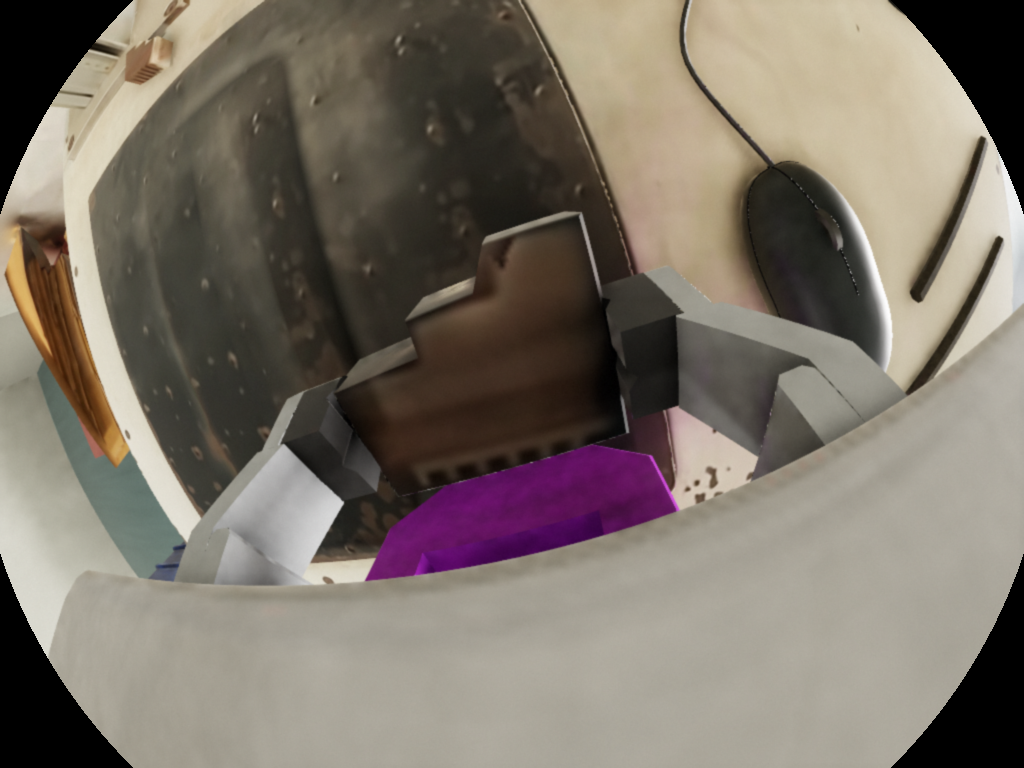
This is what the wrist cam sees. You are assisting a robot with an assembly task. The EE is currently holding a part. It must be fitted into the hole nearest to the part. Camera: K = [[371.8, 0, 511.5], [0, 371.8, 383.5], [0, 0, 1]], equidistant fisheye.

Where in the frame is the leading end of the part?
(506, 447)
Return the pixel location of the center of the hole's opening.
(502, 558)
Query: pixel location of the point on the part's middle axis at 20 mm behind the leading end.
(471, 364)
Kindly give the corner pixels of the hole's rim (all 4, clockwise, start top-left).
(422, 552), (598, 510), (609, 558), (406, 598)
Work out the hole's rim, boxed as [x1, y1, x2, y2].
[406, 510, 609, 598]
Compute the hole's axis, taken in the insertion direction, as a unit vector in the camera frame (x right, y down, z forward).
[0.36, 0.89, 0.29]
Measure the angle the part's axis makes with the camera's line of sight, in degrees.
56
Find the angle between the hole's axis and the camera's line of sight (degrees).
50
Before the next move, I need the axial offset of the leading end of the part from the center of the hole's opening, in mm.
27.1
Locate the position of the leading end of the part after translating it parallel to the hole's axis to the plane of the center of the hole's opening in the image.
(548, 538)
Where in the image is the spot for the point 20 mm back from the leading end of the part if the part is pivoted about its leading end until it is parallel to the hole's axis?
(468, 360)
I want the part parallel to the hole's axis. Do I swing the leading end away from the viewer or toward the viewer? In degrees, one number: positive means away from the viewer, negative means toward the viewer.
-9
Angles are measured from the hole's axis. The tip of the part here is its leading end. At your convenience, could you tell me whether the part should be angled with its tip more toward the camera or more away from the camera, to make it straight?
Toward
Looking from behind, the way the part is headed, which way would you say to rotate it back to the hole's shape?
Clockwise.
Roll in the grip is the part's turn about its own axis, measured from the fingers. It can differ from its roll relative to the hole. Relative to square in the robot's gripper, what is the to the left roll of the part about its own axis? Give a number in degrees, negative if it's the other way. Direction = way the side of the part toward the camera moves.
0
